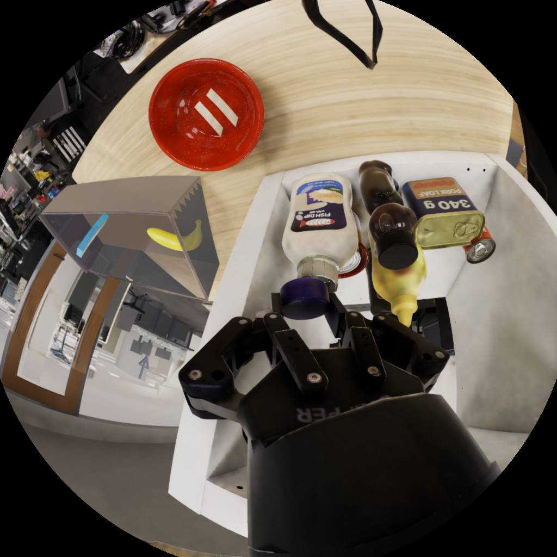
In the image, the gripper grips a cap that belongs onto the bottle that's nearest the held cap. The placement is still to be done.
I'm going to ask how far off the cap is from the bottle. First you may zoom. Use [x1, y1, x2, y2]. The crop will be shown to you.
[210, 220, 350, 360]
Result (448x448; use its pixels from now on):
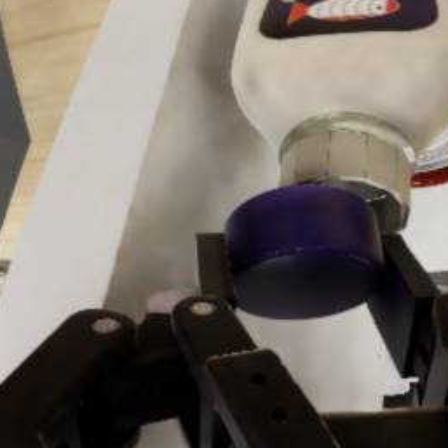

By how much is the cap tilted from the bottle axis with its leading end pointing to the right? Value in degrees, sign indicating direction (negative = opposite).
-11

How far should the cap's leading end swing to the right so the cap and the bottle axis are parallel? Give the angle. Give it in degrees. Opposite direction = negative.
11

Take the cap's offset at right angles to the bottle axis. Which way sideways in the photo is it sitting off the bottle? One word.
left

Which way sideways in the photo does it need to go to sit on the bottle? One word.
right

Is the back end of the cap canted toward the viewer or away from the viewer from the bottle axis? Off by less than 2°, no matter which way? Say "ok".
ok

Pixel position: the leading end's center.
[298, 228]

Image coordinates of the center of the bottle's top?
[342, 213]

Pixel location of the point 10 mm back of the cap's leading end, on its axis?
[302, 262]

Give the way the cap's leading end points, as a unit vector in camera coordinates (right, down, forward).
[-0.03, -0.83, 0.56]

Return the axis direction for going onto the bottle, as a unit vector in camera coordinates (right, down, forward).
[0.16, -0.84, 0.52]

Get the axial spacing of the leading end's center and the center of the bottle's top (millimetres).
7.2

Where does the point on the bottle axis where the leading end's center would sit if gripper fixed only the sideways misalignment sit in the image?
[341, 237]

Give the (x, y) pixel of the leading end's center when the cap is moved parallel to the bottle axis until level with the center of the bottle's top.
[301, 204]
